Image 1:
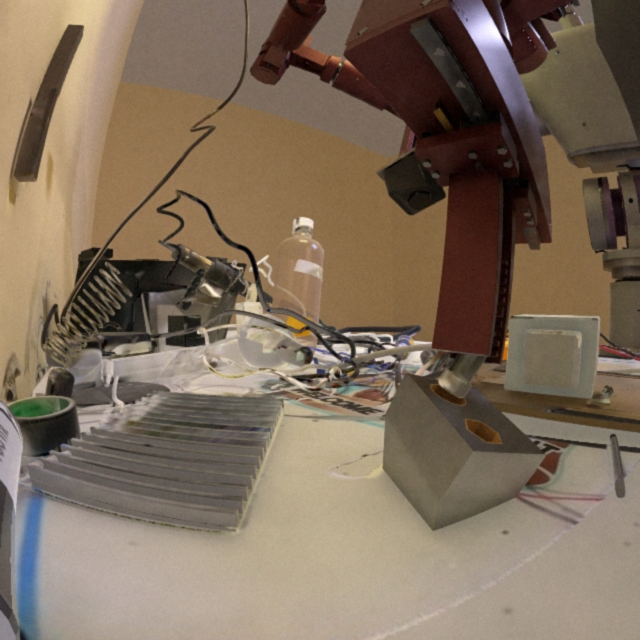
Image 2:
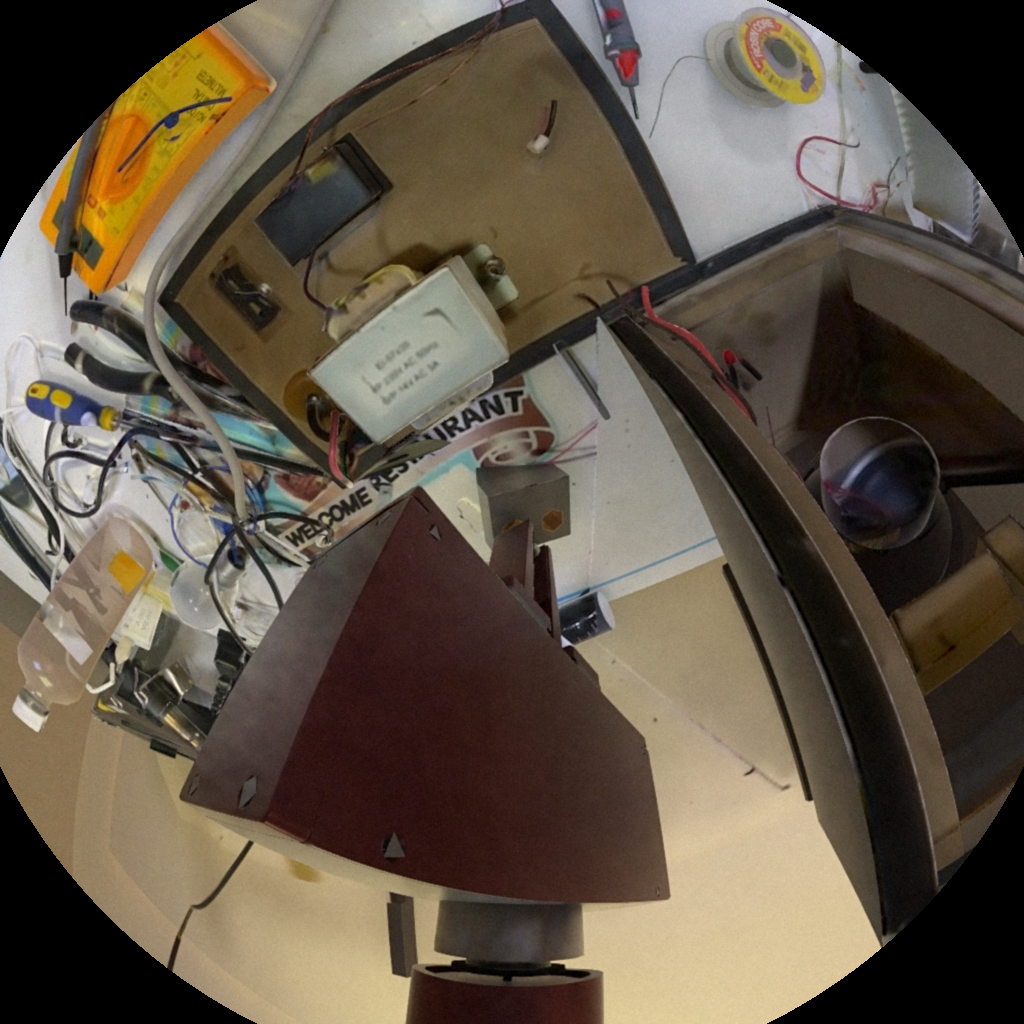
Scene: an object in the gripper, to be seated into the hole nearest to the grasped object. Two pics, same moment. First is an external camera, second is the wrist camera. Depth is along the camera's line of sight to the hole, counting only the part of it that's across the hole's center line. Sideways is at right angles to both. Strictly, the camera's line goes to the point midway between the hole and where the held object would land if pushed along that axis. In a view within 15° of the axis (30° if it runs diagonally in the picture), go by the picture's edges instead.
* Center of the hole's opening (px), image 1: [448, 394]
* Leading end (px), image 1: [450, 390]
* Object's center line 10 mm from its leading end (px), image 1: [464, 368]
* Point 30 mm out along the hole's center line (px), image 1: [482, 324]
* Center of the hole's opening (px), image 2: [514, 531]
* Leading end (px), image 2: [516, 534]
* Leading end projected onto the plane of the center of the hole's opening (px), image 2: [515, 532]
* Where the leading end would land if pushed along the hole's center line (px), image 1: [447, 394]
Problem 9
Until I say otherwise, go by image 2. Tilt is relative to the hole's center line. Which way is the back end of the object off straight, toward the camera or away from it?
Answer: Toward the camera, by 10°.
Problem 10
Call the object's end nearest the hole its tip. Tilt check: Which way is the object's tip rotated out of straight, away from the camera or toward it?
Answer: The tip is rotated 10° away from the camera.
